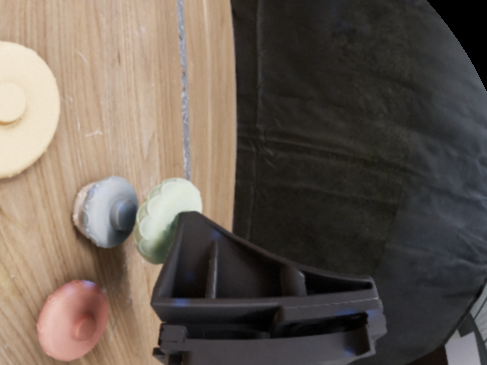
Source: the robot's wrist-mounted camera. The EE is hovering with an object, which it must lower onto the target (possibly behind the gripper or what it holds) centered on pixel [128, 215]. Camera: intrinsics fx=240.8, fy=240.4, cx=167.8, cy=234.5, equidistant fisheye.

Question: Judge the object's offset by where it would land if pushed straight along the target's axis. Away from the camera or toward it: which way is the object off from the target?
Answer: away

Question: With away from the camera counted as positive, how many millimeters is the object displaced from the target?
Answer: 5.3 mm

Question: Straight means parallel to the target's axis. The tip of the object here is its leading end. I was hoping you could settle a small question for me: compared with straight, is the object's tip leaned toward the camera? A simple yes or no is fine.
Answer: No

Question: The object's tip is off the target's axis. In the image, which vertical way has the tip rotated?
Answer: Up

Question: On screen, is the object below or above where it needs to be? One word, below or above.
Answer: above

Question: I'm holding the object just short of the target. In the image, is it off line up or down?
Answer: up
